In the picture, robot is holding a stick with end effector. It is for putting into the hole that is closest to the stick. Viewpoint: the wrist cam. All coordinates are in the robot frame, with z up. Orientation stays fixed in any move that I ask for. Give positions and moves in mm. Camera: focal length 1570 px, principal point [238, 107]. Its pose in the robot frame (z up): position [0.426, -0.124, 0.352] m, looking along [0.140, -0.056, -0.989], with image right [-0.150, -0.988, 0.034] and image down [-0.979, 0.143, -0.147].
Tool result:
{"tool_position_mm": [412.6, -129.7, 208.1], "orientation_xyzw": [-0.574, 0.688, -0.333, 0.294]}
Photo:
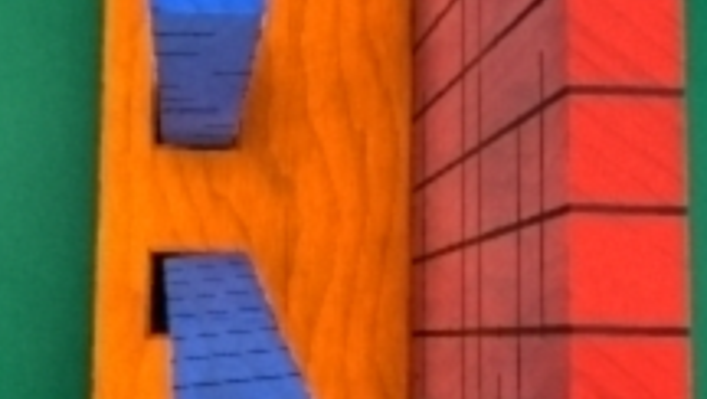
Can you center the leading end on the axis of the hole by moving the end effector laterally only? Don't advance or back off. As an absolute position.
[414.3, -127.0, 208.1]
